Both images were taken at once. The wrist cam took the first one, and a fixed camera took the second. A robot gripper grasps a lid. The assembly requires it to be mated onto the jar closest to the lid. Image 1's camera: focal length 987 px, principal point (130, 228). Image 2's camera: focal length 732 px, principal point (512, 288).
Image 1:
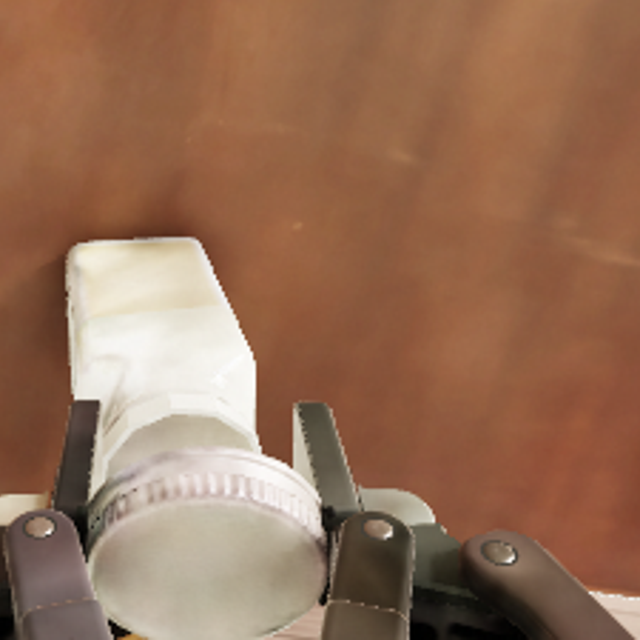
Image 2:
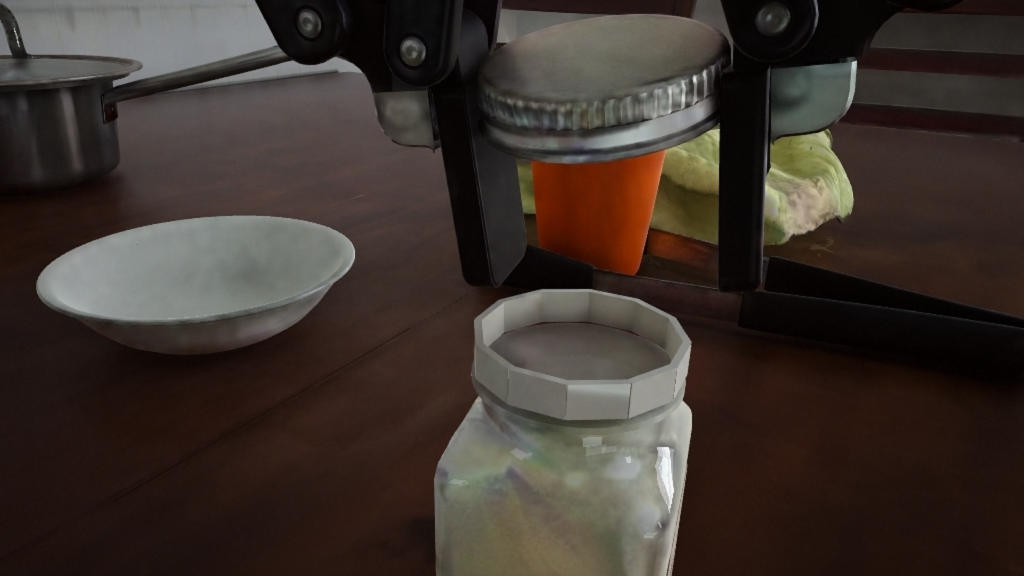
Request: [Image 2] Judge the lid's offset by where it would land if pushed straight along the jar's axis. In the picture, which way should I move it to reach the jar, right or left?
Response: left
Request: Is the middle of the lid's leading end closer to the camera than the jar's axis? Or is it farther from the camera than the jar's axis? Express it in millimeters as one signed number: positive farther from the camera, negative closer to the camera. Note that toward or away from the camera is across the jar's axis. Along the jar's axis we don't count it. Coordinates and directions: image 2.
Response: 14.9
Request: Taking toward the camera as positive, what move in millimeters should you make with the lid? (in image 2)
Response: 14.9 mm
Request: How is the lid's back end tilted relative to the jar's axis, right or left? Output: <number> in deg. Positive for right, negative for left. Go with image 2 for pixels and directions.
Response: -8
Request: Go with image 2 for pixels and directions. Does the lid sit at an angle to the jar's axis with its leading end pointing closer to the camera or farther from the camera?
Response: Farther
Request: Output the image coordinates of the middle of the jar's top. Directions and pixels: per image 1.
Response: (182, 484)
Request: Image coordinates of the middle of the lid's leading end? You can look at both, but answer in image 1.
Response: (203, 530)
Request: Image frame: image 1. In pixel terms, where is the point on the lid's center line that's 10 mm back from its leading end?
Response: (206, 577)
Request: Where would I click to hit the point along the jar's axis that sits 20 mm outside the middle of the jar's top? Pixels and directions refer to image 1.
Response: (196, 541)
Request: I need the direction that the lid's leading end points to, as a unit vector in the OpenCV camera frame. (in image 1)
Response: [0.00, -0.57, 0.82]
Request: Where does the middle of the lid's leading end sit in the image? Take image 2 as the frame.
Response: (603, 108)
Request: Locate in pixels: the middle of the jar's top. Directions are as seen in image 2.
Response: (580, 330)
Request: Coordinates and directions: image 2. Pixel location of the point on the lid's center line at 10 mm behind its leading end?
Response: (598, 52)
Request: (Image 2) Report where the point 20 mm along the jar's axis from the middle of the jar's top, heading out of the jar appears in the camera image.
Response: (587, 222)
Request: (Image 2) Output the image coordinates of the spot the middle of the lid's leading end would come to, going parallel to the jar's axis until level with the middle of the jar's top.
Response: (590, 297)
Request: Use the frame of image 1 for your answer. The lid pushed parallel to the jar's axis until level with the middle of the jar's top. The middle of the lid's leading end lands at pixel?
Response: (176, 425)
